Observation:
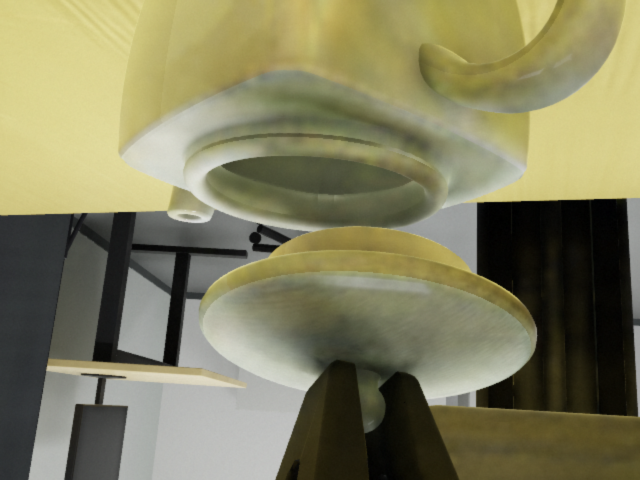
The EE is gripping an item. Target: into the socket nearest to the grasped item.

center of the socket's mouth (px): (314, 198)
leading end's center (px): (367, 280)
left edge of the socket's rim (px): (203, 192)
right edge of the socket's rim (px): (426, 205)
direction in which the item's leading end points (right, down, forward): [0.10, -0.85, 0.51]
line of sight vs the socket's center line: 72°
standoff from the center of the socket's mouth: 14.8 mm
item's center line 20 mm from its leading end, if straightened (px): (362, 396)
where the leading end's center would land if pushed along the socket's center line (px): (371, 200)
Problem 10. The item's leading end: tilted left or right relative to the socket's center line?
right
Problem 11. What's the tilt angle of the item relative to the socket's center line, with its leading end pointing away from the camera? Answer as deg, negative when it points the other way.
16
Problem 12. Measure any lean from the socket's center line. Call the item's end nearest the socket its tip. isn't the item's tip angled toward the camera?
no
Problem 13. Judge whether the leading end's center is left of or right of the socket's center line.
right
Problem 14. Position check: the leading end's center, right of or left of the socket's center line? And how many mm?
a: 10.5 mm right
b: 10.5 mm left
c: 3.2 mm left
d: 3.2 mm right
a
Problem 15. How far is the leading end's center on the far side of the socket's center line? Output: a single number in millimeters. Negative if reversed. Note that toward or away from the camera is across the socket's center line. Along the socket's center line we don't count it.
-1.1
